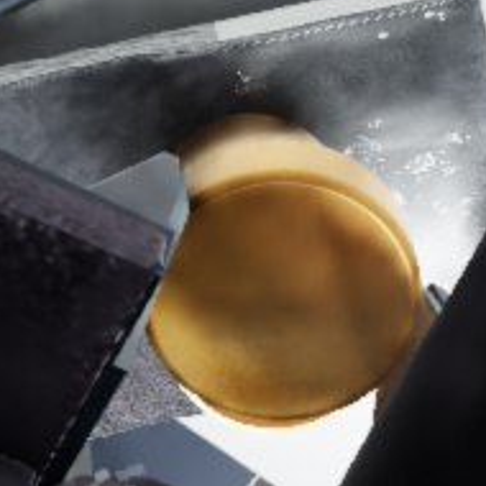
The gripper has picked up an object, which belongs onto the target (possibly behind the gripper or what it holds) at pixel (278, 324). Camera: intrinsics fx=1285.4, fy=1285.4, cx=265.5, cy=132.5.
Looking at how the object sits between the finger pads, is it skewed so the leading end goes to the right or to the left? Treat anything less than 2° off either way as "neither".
neither
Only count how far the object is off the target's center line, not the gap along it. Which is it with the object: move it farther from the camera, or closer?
Move it farther from the camera, 10 mm.
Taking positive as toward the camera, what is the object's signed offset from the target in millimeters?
+10 mm
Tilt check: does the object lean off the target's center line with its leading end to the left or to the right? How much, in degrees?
Right, 6°
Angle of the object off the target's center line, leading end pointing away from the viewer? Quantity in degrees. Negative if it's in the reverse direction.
-8
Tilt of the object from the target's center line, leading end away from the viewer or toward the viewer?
Toward
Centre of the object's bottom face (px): (279, 264)
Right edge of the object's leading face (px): (411, 236)
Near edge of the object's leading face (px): (247, 142)
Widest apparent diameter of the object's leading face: 268 px
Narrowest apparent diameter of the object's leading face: 239 px
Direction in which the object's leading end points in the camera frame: [0.00, -0.36, 0.93]
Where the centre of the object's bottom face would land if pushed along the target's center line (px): (276, 250)
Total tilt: 10°
